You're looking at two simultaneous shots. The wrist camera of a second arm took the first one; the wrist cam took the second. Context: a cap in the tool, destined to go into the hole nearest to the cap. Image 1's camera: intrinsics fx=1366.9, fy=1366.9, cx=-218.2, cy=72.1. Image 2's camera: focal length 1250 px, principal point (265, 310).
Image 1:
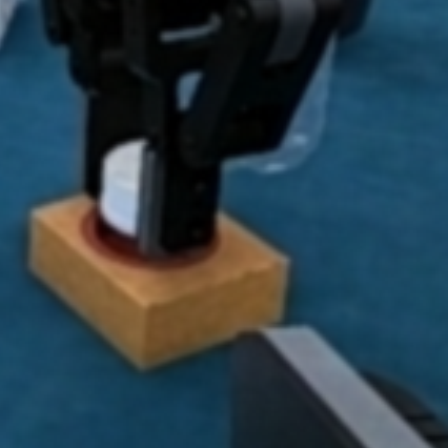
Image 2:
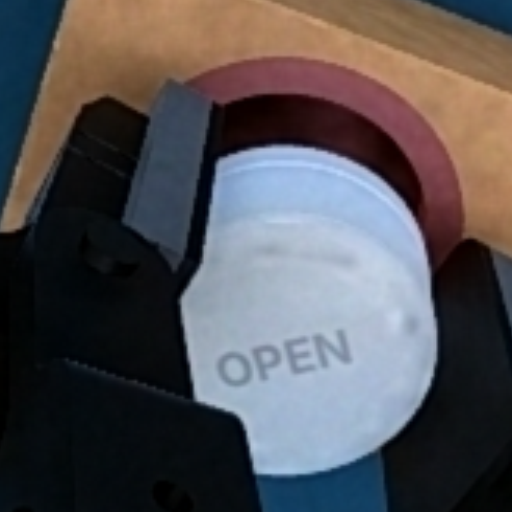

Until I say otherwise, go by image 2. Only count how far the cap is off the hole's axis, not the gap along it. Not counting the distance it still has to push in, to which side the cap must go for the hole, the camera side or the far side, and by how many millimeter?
To the camera side, 3.1 mm.

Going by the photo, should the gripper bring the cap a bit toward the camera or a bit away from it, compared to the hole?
A bit toward the camera, 3.1 mm.
